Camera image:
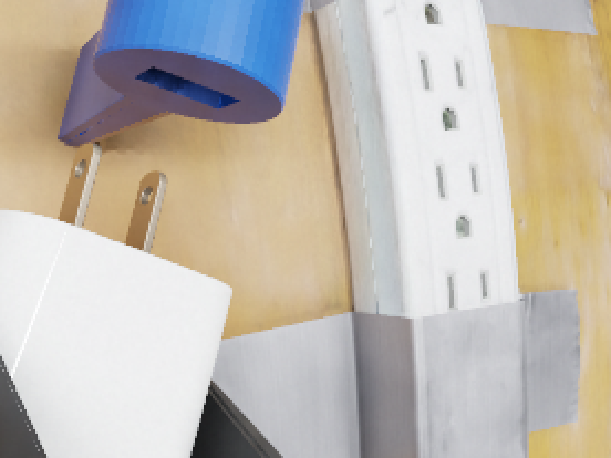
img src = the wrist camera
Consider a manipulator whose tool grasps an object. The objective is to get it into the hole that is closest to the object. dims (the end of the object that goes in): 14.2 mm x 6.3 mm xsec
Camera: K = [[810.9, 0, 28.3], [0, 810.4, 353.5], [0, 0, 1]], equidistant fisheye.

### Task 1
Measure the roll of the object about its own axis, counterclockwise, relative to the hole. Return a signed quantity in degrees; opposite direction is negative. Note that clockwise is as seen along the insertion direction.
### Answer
-10

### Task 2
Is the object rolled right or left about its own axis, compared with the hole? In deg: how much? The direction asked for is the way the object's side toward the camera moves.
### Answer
right, 10 degrees

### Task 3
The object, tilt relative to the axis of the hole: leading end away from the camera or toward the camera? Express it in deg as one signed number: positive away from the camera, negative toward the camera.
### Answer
4

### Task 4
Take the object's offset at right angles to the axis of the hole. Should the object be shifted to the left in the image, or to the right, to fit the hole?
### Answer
It should be shifted to the right.

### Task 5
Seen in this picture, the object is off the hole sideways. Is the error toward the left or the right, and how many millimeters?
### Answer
Toward the left, 7 mm

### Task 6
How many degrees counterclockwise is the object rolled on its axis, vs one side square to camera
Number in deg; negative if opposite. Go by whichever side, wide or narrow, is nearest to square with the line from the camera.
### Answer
-28
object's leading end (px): (124, 159)
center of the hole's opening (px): (187, 88)
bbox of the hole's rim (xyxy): [133, 66, 241, 109]
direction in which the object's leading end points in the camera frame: [0.26, -0.97, 0.02]

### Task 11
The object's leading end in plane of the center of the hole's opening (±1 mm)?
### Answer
no
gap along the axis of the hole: 14 mm
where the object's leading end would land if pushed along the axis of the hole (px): (143, 79)
